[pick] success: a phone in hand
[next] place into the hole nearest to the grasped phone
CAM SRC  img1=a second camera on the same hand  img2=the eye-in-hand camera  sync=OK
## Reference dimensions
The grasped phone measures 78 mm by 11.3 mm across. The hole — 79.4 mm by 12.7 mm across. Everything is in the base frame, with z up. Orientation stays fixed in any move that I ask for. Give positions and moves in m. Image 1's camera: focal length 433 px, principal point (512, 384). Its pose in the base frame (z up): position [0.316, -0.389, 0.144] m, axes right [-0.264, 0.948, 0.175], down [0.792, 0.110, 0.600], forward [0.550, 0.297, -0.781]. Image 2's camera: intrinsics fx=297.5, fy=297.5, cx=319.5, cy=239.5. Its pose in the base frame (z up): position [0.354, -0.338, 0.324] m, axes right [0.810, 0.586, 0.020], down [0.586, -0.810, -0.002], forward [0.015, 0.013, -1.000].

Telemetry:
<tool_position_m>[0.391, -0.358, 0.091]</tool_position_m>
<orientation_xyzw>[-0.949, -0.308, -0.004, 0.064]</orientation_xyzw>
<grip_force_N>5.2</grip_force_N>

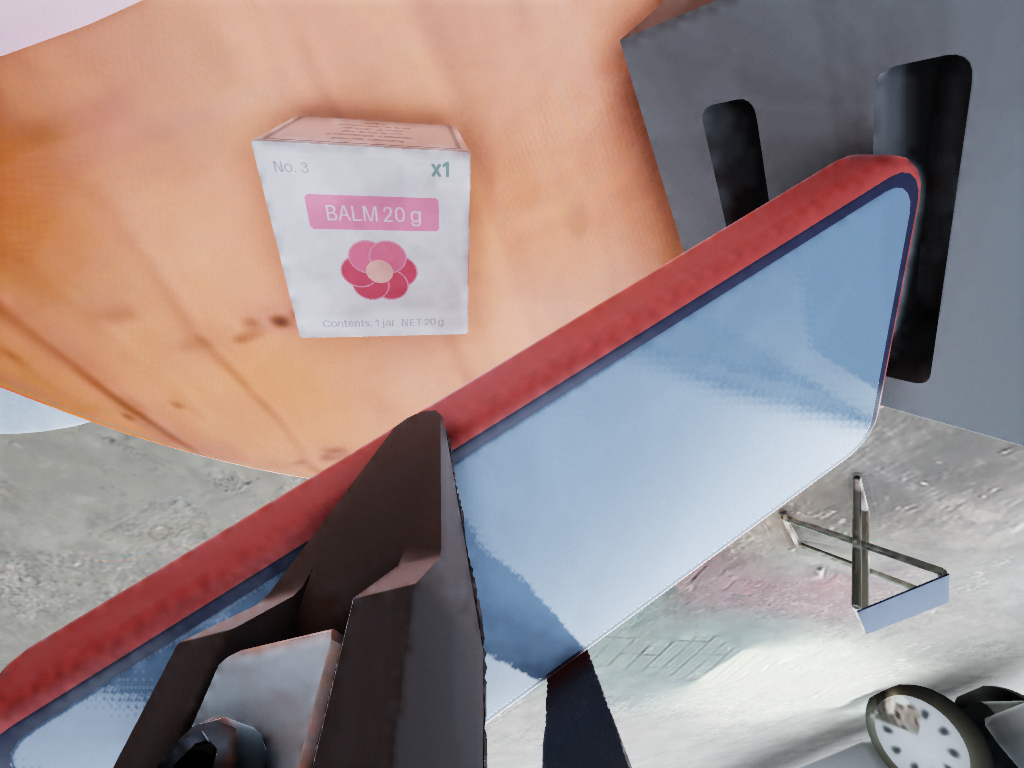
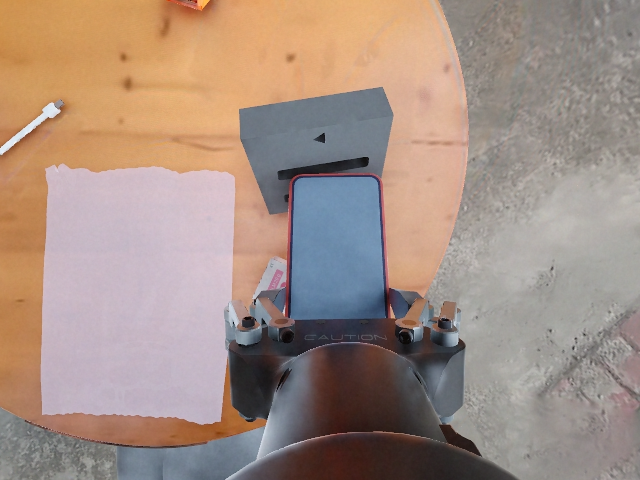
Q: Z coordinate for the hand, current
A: 0.091
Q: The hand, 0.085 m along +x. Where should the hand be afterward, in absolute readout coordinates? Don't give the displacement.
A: [0.476, -0.358, 0.091]
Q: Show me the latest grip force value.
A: 5.2 N
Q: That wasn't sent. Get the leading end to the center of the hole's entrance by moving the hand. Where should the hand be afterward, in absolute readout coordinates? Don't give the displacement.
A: [0.379, -0.359, 0.090]
